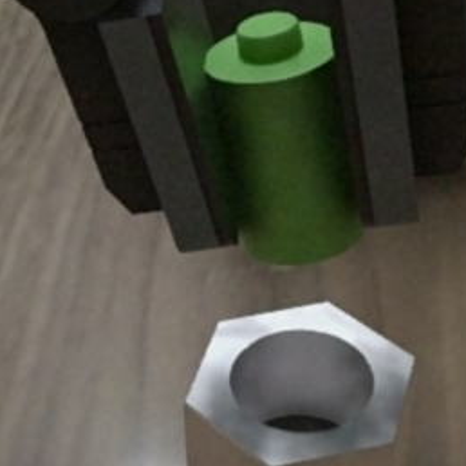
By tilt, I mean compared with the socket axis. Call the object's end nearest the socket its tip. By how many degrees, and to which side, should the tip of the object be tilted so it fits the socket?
10° to the left
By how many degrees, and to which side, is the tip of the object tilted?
10° to the right
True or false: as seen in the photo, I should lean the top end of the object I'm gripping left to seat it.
False
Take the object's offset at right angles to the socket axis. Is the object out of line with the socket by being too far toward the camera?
No
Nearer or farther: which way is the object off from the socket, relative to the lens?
Farther
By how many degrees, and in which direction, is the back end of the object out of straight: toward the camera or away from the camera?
7°, away from the camera
